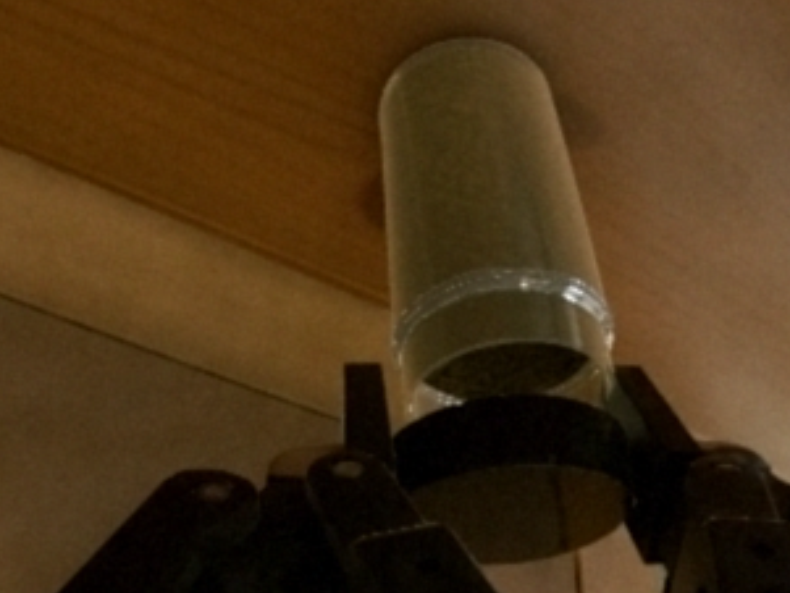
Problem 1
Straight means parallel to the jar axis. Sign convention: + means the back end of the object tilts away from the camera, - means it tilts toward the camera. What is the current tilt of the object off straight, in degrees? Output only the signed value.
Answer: +2
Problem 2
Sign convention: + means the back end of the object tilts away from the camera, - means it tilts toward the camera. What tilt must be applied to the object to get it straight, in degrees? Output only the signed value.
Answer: -2
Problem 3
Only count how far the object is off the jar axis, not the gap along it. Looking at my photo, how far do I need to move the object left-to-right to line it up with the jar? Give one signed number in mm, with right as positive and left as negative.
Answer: +2.5 mm
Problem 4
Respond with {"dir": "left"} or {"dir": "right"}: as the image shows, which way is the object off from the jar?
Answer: {"dir": "left"}
